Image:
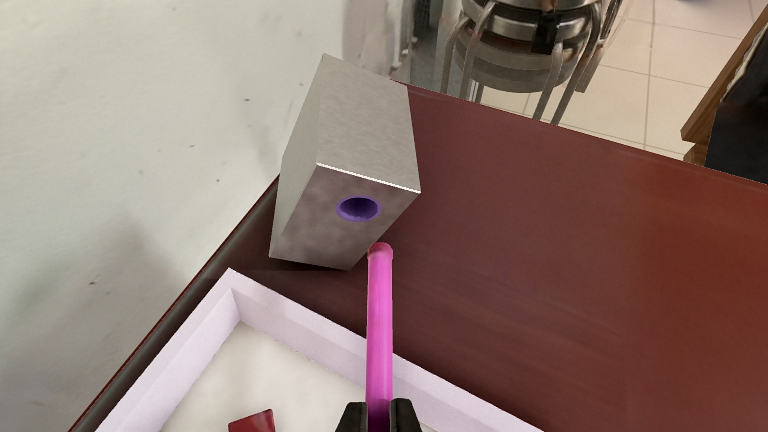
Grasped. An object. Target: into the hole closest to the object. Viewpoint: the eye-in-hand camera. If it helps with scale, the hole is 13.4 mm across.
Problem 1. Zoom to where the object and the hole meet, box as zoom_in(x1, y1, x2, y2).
zoom_in(290, 180, 510, 400)
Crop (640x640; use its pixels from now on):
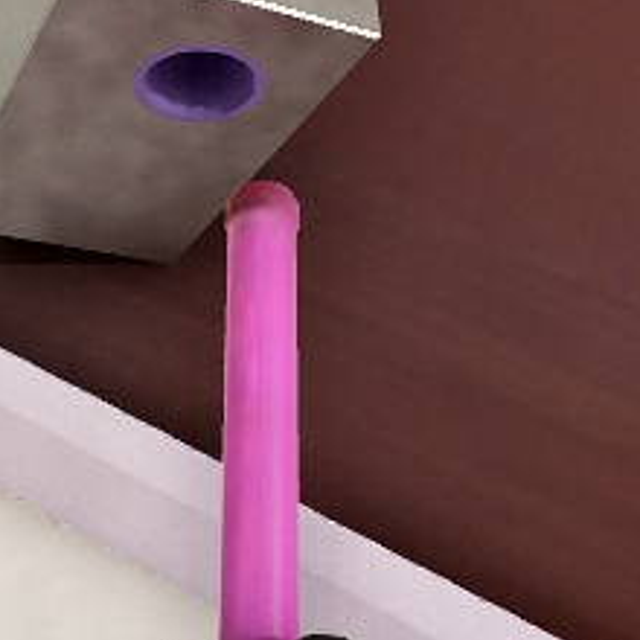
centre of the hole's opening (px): (199, 85)
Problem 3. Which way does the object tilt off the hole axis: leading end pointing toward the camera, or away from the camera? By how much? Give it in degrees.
toward, 5°
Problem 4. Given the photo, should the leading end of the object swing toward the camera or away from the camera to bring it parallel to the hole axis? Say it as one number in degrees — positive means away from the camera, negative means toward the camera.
5
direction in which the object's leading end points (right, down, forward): [0.00, -0.87, 0.49]
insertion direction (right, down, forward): [-0.05, -0.82, 0.56]
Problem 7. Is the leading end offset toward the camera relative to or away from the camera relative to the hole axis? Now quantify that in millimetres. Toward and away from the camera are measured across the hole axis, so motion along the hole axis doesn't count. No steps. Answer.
toward, 2.5 mm
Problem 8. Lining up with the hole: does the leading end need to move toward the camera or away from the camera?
away
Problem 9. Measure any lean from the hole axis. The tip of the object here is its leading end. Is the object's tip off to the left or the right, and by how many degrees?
The right, 3°
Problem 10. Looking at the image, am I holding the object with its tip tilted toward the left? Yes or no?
No
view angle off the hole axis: 55°
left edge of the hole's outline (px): (141, 87)
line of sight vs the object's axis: 65°
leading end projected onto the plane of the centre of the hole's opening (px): (256, 71)
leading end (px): (262, 192)
